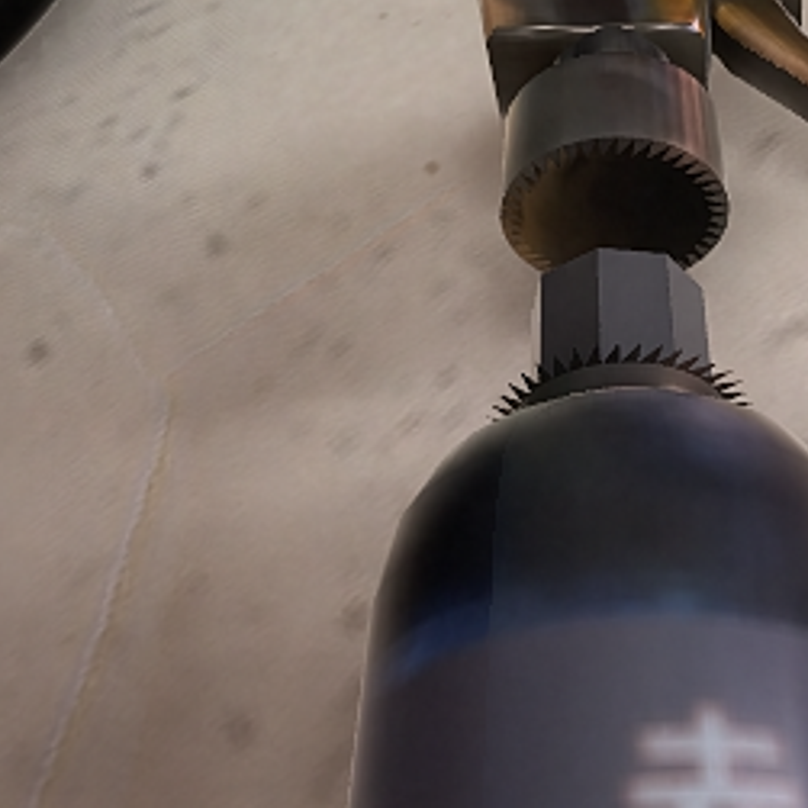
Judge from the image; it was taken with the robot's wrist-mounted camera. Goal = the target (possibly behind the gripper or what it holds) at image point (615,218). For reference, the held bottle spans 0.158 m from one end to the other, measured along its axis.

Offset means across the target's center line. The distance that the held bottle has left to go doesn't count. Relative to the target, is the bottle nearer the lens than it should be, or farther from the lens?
Nearer
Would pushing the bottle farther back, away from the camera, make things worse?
No
